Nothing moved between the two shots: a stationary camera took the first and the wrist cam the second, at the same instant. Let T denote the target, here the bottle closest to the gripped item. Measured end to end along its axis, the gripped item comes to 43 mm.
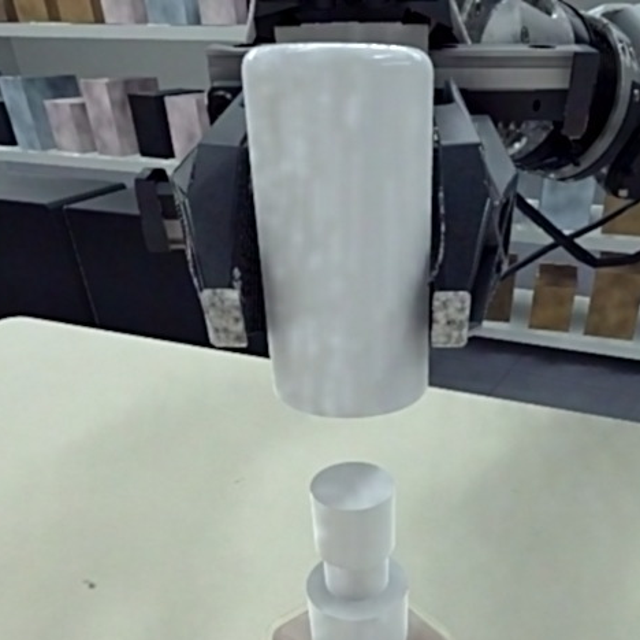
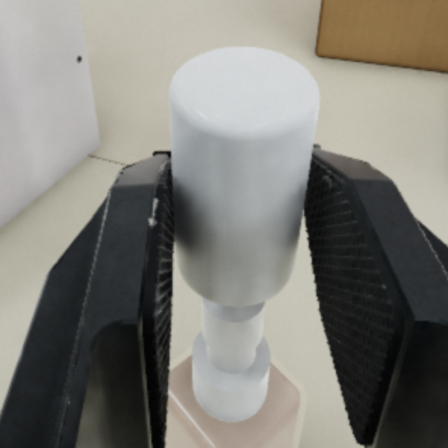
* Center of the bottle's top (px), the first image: (352, 480)
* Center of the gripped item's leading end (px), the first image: (351, 386)
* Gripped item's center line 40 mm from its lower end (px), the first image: (338, 75)
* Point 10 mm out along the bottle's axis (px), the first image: (349, 428)
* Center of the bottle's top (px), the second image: (233, 291)
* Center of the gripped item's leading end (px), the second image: (234, 254)
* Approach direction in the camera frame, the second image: [0.02, 0.83, 0.56]
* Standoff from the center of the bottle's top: 0.0158 m
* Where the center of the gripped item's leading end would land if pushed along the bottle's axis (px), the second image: (232, 303)
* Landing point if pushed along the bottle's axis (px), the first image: (355, 470)
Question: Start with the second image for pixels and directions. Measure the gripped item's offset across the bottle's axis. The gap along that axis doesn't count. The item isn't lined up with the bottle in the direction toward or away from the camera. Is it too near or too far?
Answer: Too near
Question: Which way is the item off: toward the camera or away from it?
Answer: Toward the camera, 3.1 mm.
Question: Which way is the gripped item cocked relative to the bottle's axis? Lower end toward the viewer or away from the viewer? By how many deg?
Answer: Away, 4°
